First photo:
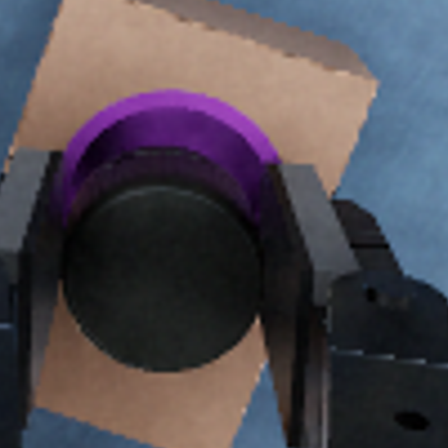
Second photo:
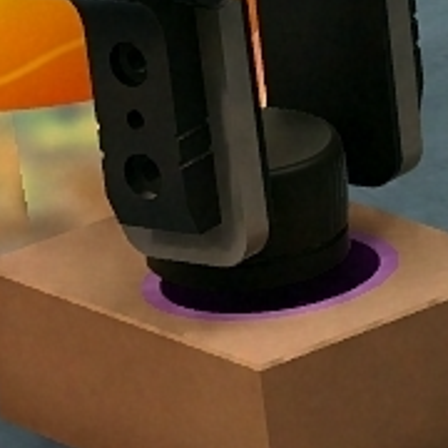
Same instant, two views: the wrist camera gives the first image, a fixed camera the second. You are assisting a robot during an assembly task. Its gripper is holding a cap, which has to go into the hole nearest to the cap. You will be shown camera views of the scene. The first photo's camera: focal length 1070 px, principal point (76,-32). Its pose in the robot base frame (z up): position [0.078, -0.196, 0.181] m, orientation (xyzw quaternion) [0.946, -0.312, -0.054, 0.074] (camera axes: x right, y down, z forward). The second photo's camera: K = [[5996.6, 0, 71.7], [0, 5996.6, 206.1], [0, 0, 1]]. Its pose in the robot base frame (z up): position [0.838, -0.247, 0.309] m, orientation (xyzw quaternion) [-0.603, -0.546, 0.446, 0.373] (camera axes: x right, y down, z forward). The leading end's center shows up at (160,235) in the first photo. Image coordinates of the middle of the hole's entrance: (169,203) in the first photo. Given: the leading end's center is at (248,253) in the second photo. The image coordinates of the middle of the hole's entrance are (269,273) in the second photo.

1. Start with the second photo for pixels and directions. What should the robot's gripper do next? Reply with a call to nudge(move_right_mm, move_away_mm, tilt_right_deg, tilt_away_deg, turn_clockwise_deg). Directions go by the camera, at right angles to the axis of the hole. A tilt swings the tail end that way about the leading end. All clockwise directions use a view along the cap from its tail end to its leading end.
nudge(2.7, -3.8, -3, 2, 0)
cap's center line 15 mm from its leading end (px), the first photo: (163,274)
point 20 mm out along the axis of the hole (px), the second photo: (252,139)
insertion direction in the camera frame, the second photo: [0.13, 0.94, 0.32]
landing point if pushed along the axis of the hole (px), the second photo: (249,266)
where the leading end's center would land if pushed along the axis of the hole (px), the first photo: (160,230)
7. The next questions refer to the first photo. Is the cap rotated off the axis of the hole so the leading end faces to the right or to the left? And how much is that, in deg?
left, 1°
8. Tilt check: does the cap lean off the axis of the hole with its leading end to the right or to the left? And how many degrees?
left, 1°
